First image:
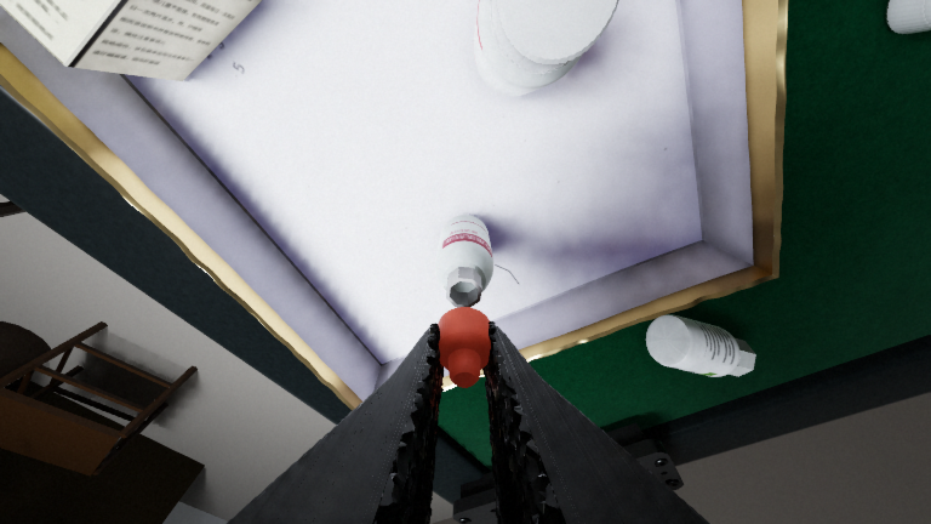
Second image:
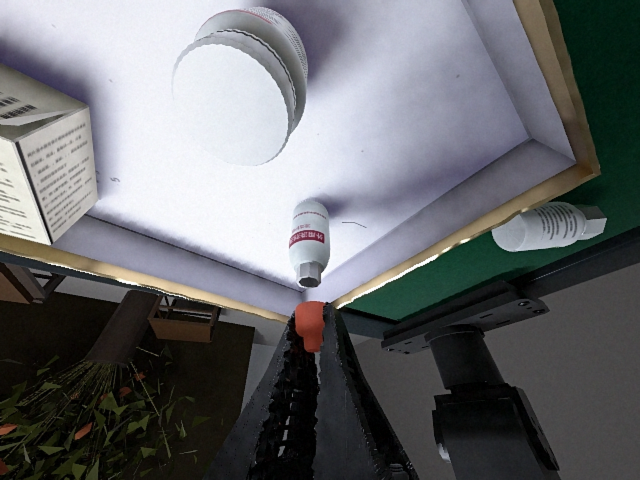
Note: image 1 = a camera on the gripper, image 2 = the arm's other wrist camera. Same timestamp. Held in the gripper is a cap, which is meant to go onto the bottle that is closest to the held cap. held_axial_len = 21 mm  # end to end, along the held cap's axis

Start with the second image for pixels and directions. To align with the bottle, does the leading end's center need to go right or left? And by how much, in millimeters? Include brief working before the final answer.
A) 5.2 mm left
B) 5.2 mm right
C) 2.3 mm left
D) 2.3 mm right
Leading end at x=312, y=308, bottle at x=308, y=282
Gap along the axis ≈ 13.4 mm
Pushed straight on, it lands at x=312, y=286
Its miss has a component of 4.0 px right
Scale that way ≈ 1.73 px/mm
Offset = 4.0 / 1.73 = 2.3 mm
=> C
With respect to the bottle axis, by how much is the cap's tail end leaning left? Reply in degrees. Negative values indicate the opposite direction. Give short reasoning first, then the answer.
Leading end at x=312, y=308
20 mm back along its center line: x=313, y=348
If it were straight, that would be at x=313, y=348
The difference has a component of 0.4 px right
At about 2.07 px/mm, that's 0.4 / 2.07 = 0.2 mm
Its tail end leans asin(0.2 / 20) = 1° that way, so its leading end points left
=> -1
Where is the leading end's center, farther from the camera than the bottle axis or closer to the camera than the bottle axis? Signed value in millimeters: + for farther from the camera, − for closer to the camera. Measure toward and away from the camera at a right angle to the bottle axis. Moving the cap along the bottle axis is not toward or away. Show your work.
The second image: leading end at x=312, y=308, bottle at x=308, y=282
The first image: leading end at x=464, y=328, bottle at x=463, y=293
Let g be the gap along the axis, d the offset away from the second image's camera, and s the offset to the right in the second image
s ≈ 2.3 mm
In the second image it looks 13.9 mm out along the axis: 0.86 g + 0.51 d - 0.01 s = 13.9
In the first image it looks 0.0 mm across the axis (right is positive): -0.45 d + 0.89 s = 0.0
Solving: g = 13.5 mm, d = 4.5 mm
=> 4.5
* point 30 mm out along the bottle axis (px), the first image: x=464, y=353
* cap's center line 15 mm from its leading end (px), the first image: x=464, y=362
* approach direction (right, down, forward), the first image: [-0.01, -0.47, 0.88]
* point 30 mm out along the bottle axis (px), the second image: x=308, y=337
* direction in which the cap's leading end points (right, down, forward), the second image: [-0.04, -0.76, 0.65]
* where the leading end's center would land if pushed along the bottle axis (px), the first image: x=464, y=304
